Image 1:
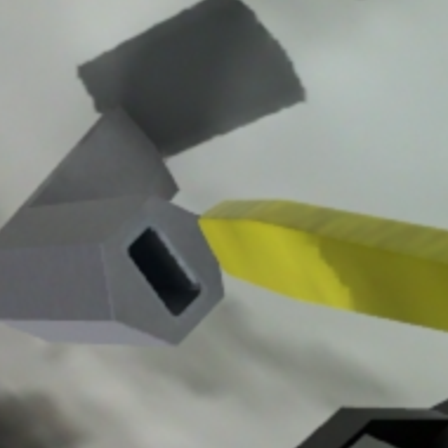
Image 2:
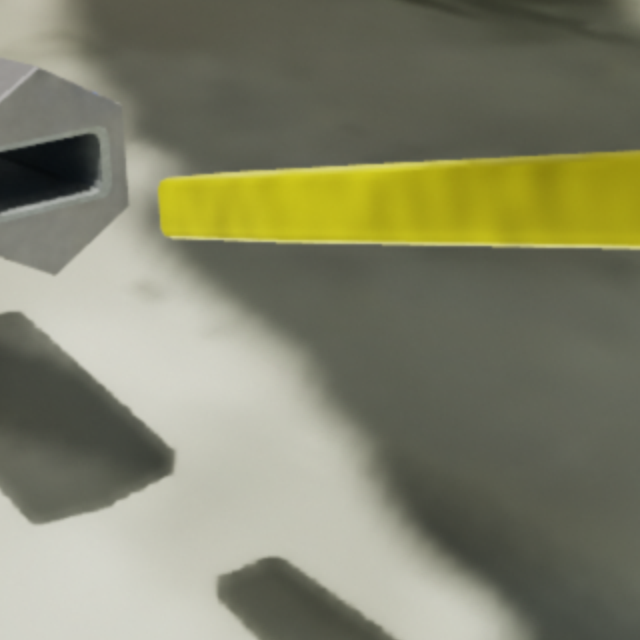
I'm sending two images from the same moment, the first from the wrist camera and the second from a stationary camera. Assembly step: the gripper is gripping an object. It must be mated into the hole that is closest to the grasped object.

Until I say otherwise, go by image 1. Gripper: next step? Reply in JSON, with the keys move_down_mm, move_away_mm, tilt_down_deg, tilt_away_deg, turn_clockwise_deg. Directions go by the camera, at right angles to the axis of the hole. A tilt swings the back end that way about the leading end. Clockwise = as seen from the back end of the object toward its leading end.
{"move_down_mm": 4.6, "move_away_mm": 3.0, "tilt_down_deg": -7, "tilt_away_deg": 10, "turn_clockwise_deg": -7}
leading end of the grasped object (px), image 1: (224, 236)
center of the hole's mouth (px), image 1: (165, 270)
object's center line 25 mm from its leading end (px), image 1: (306, 253)
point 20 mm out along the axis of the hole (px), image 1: (239, 267)
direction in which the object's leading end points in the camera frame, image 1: [-0.30, -0.03, 0.95]
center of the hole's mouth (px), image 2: (47, 173)
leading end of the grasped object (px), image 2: (195, 204)
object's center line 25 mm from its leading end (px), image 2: (360, 201)
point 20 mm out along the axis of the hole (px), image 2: (144, 210)
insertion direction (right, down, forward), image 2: [-0.52, -0.17, 0.84]
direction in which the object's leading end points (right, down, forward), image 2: [-0.50, 0.05, 0.86]
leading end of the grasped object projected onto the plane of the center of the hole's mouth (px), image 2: (89, 167)
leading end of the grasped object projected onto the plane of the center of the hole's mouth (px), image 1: (147, 241)
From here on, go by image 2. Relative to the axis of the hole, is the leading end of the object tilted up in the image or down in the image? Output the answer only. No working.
down
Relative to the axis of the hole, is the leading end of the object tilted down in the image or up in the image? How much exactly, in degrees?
down, 11°
